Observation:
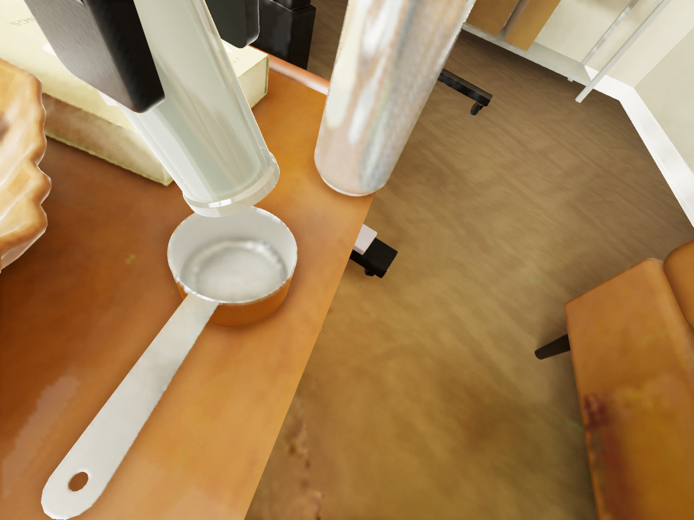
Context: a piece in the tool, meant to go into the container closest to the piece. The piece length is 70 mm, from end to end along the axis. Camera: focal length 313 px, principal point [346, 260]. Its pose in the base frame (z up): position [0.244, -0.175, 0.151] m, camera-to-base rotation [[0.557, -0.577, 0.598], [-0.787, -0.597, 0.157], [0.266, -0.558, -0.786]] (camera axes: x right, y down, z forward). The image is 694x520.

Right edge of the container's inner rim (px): [295, 247]
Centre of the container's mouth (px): [236, 248]
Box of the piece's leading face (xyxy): [189, 156, 280, 217]
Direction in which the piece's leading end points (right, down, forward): [0.18, 0.62, 0.77]
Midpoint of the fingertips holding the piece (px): [176, 58]
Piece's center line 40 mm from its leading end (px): [162, 57]
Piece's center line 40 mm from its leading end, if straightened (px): [232, 64]
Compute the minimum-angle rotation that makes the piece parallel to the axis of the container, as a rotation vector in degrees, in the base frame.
[23, 12, 0]
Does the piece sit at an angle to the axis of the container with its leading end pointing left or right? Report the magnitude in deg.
Right, 25°
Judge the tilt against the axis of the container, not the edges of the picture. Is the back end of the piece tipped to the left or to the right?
left
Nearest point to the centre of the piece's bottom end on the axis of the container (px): [235, 184]
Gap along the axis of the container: 38.0 mm
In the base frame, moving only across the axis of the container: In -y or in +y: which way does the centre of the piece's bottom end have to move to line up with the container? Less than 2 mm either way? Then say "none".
none
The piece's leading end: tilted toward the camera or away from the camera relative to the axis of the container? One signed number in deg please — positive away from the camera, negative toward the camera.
-9
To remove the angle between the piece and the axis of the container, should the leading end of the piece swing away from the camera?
Yes
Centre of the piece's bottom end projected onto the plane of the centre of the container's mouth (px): [236, 248]
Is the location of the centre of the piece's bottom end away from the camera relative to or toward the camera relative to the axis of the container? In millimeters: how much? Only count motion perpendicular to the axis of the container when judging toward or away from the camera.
Away, 0.1 mm
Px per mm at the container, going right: 2.4
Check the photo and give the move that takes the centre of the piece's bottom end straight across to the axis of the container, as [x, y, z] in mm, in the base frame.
[0.0, -0.2, 0.0]
